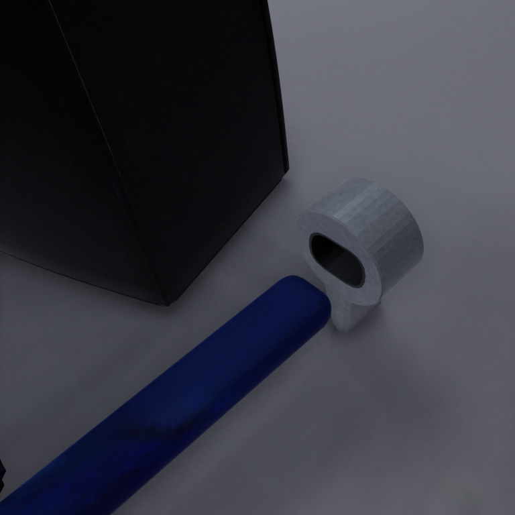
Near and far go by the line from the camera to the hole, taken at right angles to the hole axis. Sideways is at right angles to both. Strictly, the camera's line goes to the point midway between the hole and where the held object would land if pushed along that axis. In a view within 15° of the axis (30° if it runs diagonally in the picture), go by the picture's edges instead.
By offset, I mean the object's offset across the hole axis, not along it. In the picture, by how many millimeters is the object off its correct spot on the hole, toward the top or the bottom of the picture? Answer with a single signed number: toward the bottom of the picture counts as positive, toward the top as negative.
+3.1 mm
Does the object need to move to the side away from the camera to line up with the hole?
No
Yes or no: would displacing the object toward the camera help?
Yes
